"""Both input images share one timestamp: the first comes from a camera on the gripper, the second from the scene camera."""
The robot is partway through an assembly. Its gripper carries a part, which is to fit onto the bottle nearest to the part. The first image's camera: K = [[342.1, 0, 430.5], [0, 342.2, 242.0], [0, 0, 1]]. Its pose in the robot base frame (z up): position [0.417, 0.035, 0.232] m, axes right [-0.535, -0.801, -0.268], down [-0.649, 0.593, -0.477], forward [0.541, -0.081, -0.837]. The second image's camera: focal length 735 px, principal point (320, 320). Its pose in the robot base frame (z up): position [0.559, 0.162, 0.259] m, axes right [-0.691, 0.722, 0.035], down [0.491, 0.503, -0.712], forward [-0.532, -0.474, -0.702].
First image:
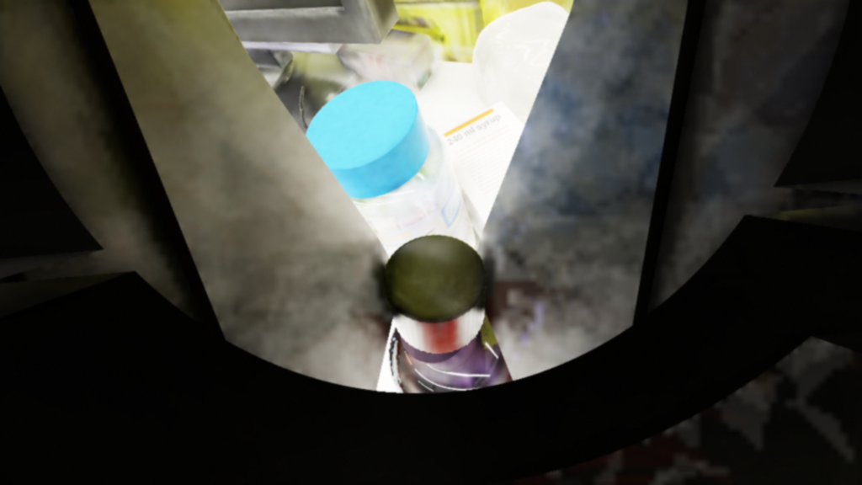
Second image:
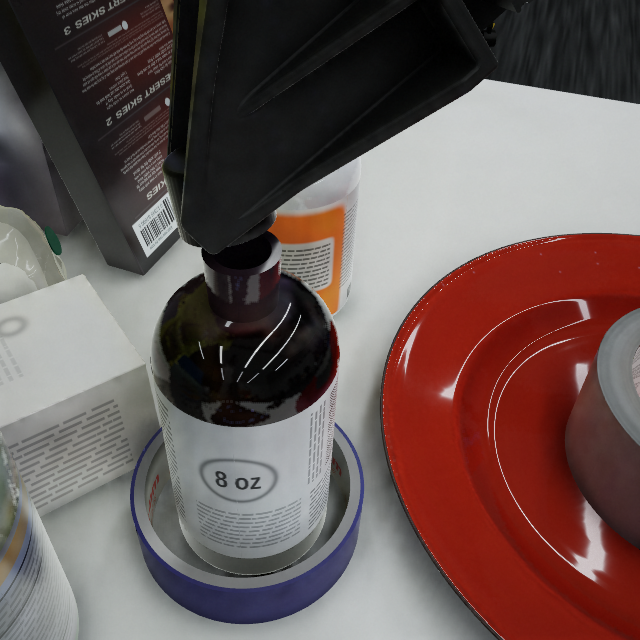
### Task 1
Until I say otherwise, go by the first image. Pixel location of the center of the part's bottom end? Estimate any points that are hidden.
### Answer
(438, 309)

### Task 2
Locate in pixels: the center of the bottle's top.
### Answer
(433, 326)

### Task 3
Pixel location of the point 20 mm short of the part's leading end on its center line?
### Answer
(434, 272)

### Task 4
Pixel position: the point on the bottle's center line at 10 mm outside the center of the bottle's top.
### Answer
(424, 316)

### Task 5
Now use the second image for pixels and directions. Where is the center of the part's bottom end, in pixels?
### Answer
(228, 223)

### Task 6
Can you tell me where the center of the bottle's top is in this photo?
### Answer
(241, 249)

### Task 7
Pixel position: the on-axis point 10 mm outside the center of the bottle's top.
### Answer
(240, 220)

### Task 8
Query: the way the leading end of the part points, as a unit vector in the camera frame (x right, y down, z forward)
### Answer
[0.15, 0.81, 0.57]

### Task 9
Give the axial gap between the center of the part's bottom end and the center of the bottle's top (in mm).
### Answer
7 mm

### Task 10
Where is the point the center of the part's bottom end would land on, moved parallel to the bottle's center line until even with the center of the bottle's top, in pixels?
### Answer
(229, 243)

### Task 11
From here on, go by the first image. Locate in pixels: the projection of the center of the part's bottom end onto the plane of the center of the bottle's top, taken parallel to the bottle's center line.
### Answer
(443, 316)

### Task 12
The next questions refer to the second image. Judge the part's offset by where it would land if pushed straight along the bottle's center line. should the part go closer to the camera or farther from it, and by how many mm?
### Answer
closer to the camera, 3 mm

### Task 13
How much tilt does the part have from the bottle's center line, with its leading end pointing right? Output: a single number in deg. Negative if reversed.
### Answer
10

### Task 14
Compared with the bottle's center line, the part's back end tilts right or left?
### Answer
left

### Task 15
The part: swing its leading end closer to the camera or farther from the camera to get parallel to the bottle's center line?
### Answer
farther

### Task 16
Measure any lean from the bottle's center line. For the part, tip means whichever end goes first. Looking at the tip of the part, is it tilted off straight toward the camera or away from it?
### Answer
Toward

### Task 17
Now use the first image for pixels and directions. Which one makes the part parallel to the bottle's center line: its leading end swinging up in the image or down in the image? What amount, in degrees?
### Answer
up, 8°

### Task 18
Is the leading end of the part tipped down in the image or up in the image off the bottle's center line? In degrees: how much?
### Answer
down, 8°

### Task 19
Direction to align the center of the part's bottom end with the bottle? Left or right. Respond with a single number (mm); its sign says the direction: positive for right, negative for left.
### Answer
-3

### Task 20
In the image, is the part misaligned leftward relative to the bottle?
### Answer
No
